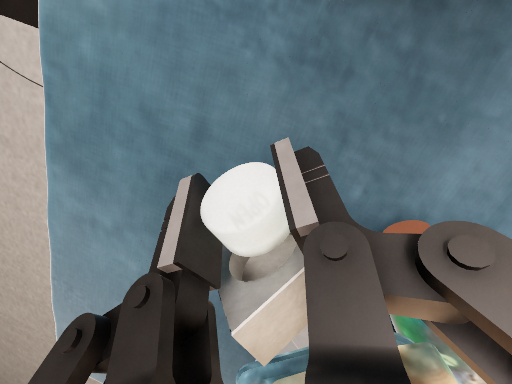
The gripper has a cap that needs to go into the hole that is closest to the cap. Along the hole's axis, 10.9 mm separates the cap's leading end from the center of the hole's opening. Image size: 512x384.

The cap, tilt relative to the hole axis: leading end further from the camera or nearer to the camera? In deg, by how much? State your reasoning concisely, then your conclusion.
Leading end at [257, 219]
10 mm back along its center line: [245, 203]
If it were straight, that would be at [243, 199]
The difference has a component of 3.5 px nearer to the camera
At about 1.03 px/mm, that's 3.5 / 1.03 = 3.4 mm
Its rear end leans asin(3.4 / 10) = 20° that way, so its leading end points further from the camera
Final answer: 20° further

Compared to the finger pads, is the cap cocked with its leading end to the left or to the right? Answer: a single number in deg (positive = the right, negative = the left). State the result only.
1
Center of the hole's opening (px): [262, 246]
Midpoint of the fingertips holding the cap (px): [244, 187]
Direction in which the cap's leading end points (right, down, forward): [0.40, 0.64, 0.66]
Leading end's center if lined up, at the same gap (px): [247, 226]
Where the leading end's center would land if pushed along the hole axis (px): [271, 239]
